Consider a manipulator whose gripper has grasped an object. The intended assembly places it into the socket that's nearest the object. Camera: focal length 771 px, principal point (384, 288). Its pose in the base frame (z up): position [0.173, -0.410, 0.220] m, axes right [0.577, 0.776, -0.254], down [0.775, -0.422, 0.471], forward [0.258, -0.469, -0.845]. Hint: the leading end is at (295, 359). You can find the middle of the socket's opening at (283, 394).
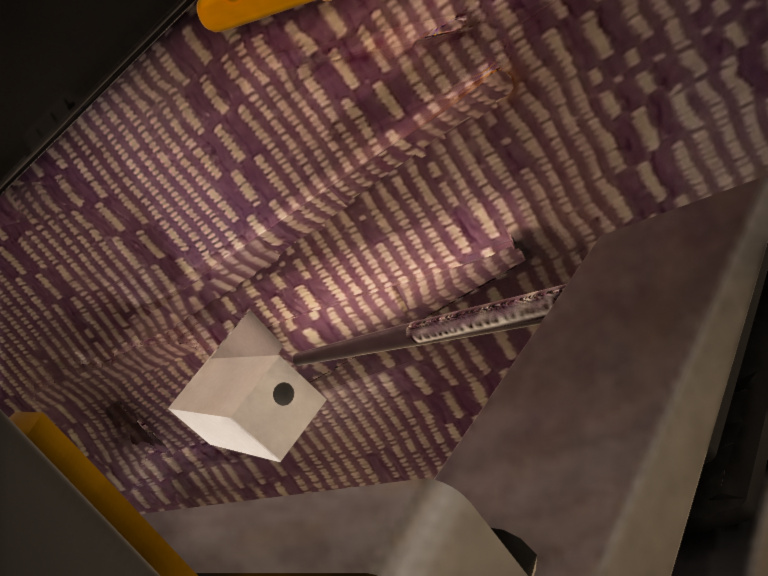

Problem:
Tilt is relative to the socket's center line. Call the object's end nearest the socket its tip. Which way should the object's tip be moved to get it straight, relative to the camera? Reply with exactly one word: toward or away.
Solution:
away
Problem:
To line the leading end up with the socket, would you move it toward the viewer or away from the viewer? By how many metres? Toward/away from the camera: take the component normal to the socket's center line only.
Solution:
Toward, 0.003 m
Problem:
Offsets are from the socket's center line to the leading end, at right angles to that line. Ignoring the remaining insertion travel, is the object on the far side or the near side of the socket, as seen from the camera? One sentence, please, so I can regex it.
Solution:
It is on the far side.
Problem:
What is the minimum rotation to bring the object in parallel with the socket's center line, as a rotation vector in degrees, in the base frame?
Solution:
[7, 1, -1]
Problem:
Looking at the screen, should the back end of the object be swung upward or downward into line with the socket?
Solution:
downward
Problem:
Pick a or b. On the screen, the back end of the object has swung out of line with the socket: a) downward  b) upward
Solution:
b
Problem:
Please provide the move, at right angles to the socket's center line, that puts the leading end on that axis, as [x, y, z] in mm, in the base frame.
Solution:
[4.7, -4.4, 6.8]
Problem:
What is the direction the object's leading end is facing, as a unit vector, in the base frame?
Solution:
[0.02, -0.89, -0.45]
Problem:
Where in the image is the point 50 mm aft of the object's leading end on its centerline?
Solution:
(409, 335)
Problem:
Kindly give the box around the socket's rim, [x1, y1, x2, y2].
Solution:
[273, 383, 293, 404]
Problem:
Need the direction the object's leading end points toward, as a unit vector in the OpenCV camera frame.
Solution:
[-0.57, 0.18, 0.80]
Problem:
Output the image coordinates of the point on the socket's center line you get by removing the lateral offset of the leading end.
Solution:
(285, 394)
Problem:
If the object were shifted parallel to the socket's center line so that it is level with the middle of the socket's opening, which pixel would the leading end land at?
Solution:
(294, 359)
